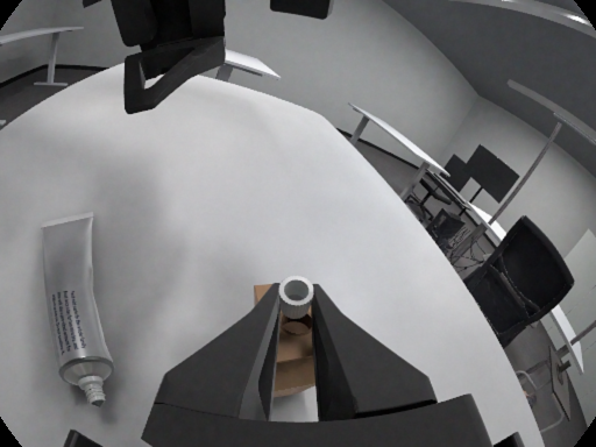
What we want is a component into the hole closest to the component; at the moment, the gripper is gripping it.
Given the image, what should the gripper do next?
Tilt the component's rear end 17° away from the viewer, pivoting on its leading end. Shift the component 2.2 mm to the right. Then slide it straight in.
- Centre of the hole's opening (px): [296, 321]
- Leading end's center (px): [294, 306]
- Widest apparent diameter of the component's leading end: 29 px
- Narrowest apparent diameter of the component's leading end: 25 px
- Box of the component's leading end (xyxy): [279, 294, 308, 319]
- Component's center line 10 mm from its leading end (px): [295, 296]
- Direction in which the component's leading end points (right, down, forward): [-0.07, 0.73, 0.68]

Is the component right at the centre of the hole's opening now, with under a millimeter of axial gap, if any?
No
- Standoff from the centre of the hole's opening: 10.4 mm
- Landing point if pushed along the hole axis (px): [292, 320]
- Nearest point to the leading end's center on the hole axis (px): [298, 307]
